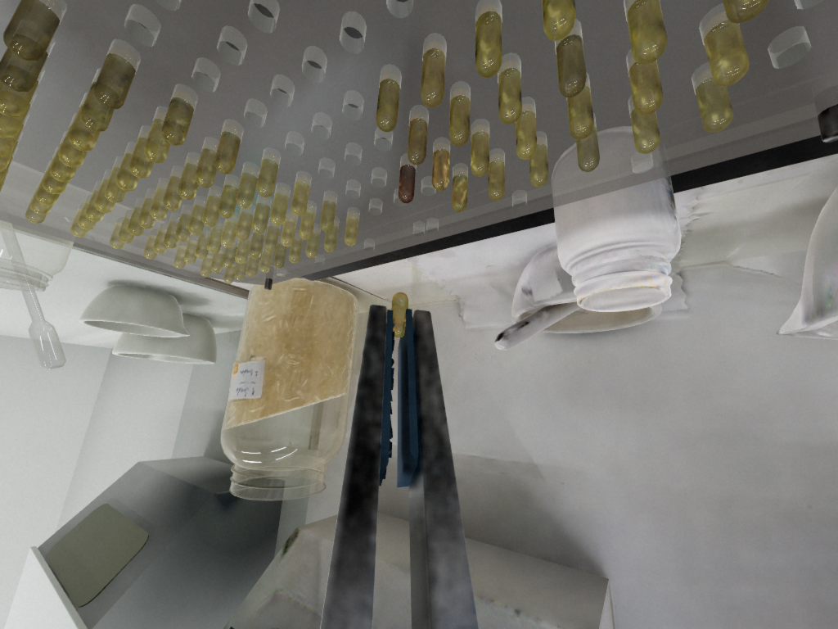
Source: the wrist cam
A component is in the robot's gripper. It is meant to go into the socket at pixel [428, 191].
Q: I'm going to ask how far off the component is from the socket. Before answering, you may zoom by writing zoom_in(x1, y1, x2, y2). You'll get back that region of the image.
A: zoom_in(280, 120, 550, 390)
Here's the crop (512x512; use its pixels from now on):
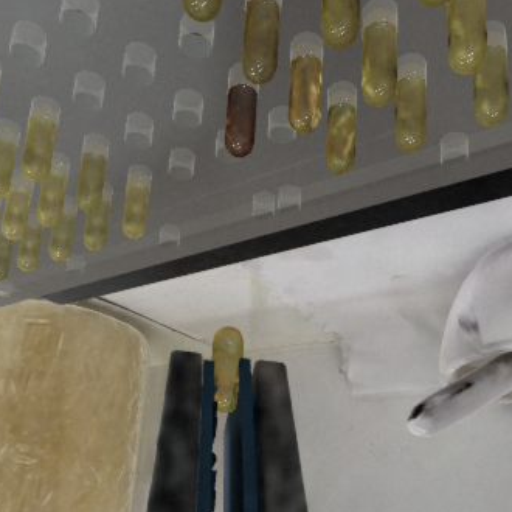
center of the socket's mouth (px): (281, 135)
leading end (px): (228, 329)
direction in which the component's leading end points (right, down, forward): [-0.01, -0.78, 0.62]
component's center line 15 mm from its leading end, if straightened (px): (223, 402)
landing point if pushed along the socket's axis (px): (243, 119)
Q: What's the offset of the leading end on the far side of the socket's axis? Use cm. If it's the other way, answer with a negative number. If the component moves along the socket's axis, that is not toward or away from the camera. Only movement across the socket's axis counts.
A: -0.47
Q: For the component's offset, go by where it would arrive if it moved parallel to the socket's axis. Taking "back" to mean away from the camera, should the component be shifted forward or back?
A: back
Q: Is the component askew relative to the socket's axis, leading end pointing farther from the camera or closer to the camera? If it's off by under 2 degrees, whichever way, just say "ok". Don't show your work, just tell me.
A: farther
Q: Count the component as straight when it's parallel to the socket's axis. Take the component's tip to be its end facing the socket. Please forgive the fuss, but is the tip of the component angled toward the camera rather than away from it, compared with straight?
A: No
